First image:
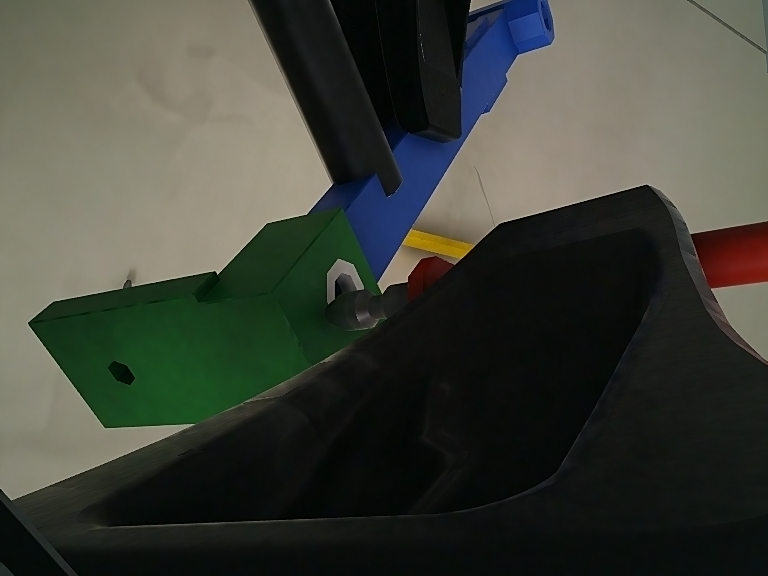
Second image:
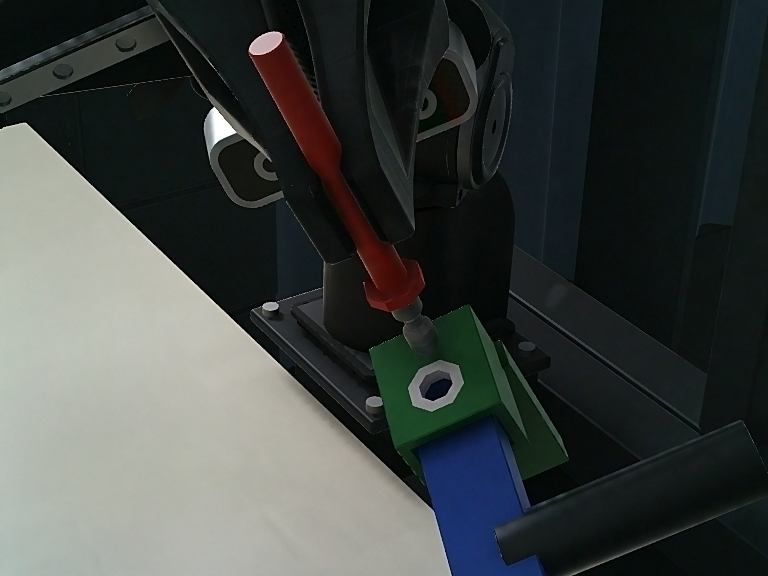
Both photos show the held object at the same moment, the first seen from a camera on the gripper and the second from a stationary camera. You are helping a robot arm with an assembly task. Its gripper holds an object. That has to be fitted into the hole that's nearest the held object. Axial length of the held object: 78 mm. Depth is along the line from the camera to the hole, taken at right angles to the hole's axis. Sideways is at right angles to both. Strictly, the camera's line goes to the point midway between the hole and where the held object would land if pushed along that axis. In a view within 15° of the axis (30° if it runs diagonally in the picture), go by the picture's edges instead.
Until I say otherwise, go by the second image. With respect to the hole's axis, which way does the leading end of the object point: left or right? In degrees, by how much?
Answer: Left, 5°
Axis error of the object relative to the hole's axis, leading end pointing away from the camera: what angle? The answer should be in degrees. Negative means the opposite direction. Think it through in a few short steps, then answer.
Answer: Leading end at (430, 351)
50 mm back along its center line: (332, 169)
If it were straight, that would be at (318, 193)
The difference has a component of 12.8 px farther from the camera
At about 3.75 px/mm, that's 12.8 / 3.75 = 3.4 mm
Its rear end leans asin(3.4 / 50) = 4° that way, so its leading end points closer to the camera
Final answer: -4
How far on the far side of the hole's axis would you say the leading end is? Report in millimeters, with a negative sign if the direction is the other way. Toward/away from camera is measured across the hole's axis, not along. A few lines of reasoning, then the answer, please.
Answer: The second image: leading end at (430, 351), hole at (435, 385)
The first image: leading end at (330, 314), hole at (345, 293)
Let g be the gap along the axis, d the offset away from the second image's camera, and s the offset to the right in the second image
s ≈ 3.0 mm
In the second image it looks 6.1 mm out along the axis: 0.65 g + 0.76 d - 0.01 s = 6.1
In the first image it looks -2.8 mm out along the axis: 0.84 g - 0.38 d - 0.38 s = -2.8
Solving: g = 1.2 mm, d = 7.0 mm
Final answer: 7.0
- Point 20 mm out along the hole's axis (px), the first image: (455, 277)
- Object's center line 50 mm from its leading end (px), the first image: (656, 267)
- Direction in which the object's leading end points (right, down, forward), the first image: [-0.80, 0.13, 0.59]
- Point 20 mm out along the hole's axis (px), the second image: (394, 328)
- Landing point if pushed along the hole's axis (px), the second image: (432, 354)
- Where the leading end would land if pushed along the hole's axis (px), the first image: (324, 314)
